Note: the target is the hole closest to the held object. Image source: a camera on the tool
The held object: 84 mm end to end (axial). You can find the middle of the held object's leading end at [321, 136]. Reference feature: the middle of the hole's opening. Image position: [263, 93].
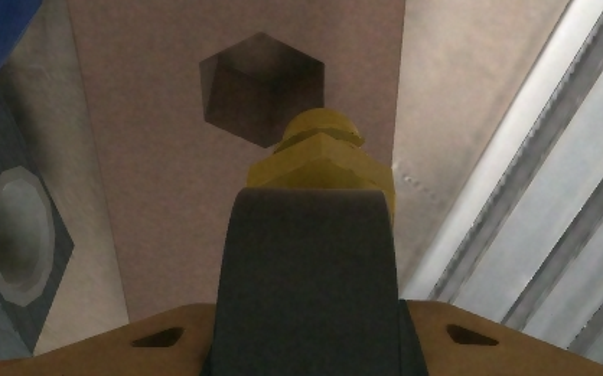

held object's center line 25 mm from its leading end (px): [320, 213]
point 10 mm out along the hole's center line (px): [260, 121]
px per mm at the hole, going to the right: 4.8
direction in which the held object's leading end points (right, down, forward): [-0.01, -0.45, 0.89]
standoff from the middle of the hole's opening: 11.8 mm
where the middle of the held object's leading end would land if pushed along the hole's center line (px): [321, 103]
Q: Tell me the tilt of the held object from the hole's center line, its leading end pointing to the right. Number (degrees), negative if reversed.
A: 1
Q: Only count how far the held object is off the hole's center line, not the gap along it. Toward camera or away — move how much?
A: 1.8 mm toward the camera.
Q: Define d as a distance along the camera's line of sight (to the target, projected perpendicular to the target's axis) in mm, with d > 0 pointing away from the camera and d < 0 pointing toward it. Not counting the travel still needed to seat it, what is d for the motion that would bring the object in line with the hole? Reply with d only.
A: -1.8
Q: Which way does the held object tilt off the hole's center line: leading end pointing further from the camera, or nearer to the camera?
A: further
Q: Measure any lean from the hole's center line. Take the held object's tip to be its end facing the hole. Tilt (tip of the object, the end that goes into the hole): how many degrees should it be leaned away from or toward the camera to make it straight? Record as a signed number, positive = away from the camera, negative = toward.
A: -6°
